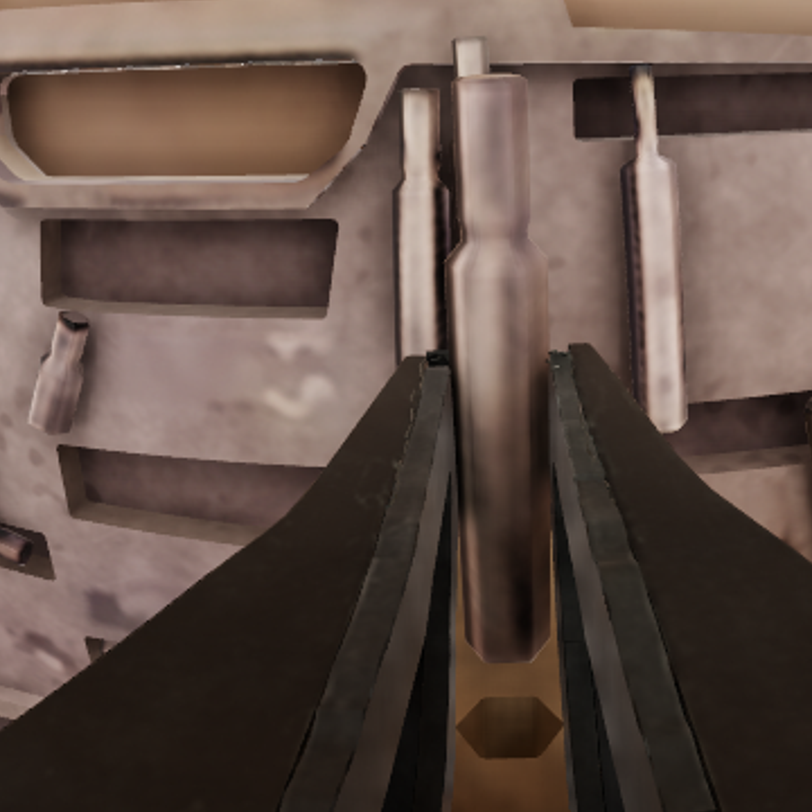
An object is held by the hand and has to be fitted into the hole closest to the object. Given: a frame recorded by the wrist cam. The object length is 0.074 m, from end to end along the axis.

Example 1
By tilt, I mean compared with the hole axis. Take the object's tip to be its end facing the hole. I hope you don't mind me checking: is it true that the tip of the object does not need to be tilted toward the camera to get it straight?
No
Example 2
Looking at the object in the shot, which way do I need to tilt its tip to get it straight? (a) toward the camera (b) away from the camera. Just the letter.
a
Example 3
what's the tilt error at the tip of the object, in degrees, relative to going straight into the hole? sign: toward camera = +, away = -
-4.4°
